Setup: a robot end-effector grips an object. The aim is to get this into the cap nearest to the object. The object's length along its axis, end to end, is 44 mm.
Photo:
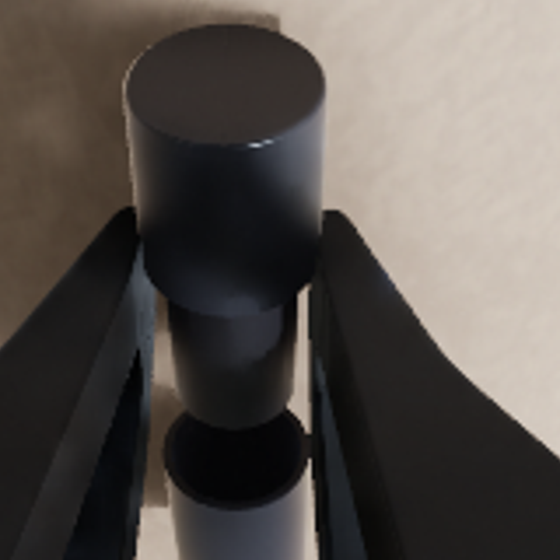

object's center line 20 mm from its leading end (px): (231, 263)
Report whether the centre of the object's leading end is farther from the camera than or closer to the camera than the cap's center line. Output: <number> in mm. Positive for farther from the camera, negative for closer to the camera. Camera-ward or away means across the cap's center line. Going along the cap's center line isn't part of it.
2
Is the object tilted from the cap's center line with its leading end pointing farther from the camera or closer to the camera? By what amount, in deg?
1 deg farther
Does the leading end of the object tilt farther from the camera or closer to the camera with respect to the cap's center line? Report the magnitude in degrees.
1 deg farther
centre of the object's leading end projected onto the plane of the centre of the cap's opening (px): (237, 438)
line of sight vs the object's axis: 36 deg
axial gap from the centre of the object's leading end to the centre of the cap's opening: 12 mm
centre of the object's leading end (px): (234, 380)
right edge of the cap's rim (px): (301, 445)
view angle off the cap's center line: 34 deg
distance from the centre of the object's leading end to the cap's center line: 2 mm
